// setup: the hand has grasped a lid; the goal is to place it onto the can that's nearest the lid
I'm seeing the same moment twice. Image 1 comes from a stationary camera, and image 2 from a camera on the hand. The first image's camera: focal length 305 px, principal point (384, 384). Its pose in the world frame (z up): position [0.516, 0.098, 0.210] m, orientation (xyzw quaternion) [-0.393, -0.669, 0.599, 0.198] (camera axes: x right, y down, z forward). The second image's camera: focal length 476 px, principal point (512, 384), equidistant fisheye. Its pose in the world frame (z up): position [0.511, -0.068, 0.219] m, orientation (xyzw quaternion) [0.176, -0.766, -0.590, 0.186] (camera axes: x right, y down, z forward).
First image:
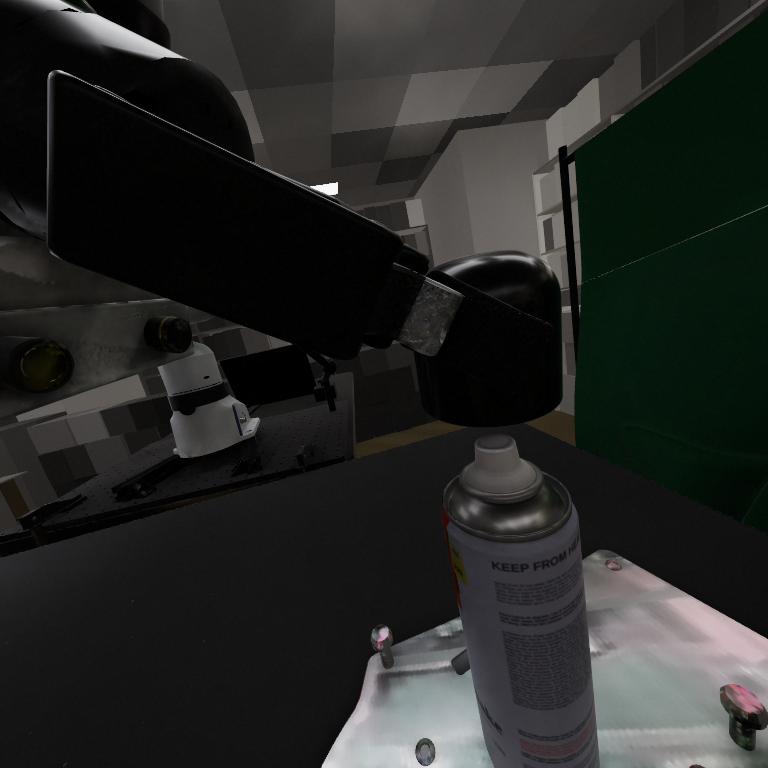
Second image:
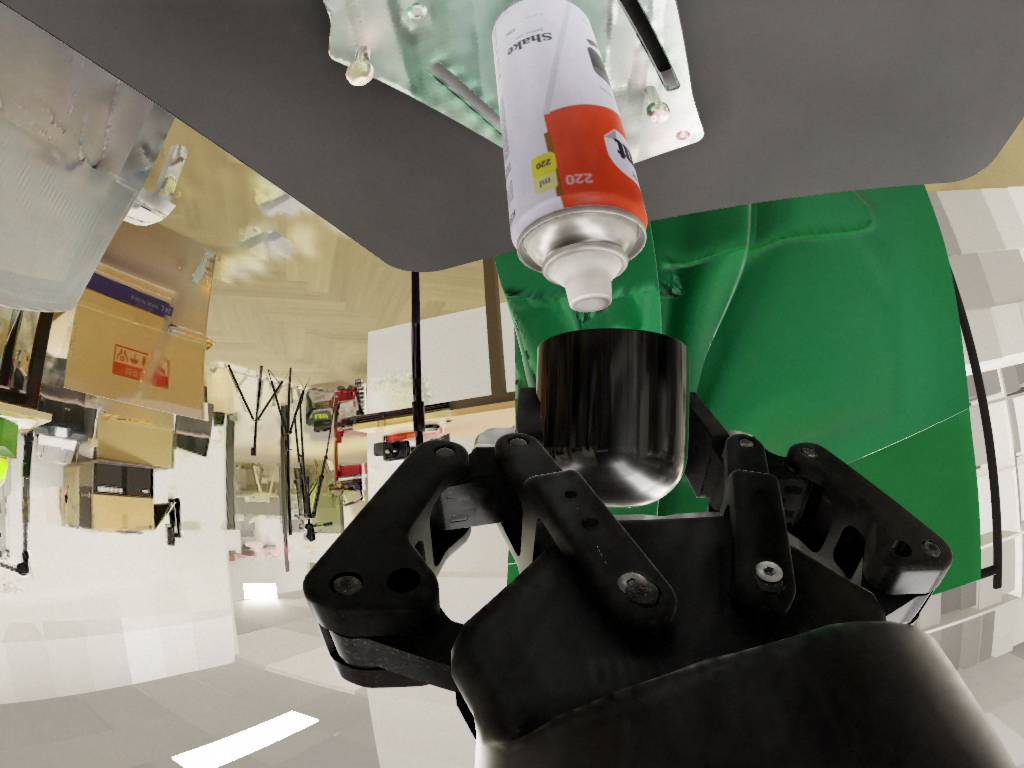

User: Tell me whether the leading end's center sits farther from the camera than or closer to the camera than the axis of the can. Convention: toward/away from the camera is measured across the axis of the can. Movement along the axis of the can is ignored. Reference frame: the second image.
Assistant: Farther
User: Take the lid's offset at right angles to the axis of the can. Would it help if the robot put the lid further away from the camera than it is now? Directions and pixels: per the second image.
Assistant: No
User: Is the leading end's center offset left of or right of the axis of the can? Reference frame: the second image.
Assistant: Right
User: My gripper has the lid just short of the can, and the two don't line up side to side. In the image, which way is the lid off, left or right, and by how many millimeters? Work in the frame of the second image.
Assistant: Right, 5.5 mm
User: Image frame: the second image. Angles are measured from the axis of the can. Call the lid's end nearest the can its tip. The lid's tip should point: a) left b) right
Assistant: a
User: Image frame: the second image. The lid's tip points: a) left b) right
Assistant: b
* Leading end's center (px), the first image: (486, 393)
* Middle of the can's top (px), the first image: (494, 441)
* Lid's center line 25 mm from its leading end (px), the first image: (481, 333)
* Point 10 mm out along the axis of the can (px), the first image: (490, 417)
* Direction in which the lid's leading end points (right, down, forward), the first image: [0.19, 0.92, 0.35]
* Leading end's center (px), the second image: (613, 352)
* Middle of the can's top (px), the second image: (591, 304)
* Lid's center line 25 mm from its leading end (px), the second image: (611, 423)
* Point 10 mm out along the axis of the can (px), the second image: (594, 331)
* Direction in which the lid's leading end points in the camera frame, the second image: [0.07, -0.98, 0.20]
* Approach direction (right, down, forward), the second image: [-0.08, -0.97, 0.24]
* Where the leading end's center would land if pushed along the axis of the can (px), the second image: (606, 304)
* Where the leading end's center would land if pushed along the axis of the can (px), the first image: (492, 435)
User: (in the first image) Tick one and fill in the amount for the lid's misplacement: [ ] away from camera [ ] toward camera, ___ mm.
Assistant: Away from camera, 5.7 mm
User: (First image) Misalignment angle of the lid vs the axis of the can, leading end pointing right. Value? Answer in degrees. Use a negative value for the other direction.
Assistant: -3
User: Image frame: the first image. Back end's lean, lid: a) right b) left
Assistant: a
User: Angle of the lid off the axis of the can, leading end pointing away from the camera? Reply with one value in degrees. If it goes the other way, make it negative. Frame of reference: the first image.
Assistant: 8
